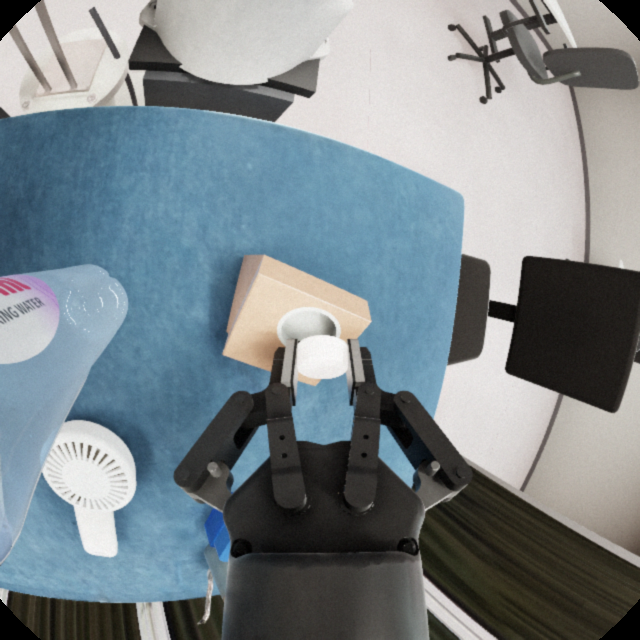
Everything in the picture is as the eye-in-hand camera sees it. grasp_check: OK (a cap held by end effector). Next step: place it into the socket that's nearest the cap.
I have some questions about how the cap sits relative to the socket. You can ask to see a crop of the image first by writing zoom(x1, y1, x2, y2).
zoom(270, 240, 420, 390)
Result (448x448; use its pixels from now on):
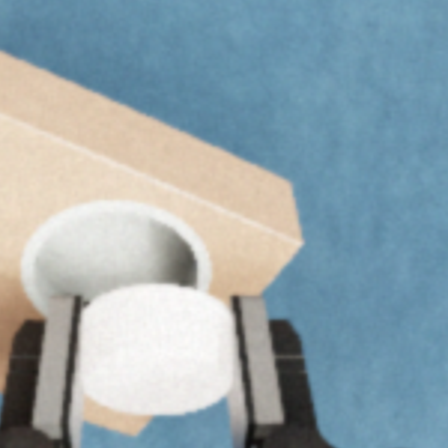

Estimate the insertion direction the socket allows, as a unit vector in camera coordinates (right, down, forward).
[-0.01, -0.65, 0.76]

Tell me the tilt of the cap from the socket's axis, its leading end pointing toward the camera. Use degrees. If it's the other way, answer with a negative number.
15

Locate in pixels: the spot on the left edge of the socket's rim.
(33, 275)

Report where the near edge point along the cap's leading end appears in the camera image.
(157, 283)

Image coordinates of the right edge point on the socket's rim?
(198, 275)

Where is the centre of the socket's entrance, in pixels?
(115, 275)

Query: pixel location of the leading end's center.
(156, 323)

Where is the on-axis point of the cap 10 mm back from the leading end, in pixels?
(156, 365)

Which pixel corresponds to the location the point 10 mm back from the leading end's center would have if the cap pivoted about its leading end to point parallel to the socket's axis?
(157, 358)

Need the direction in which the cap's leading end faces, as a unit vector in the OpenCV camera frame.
[0.01, -0.82, 0.57]

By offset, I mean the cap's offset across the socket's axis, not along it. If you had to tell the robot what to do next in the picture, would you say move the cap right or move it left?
I'd say move it left.

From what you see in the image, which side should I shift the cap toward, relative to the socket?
The left

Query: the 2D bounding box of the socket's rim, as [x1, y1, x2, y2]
[34, 211, 198, 332]
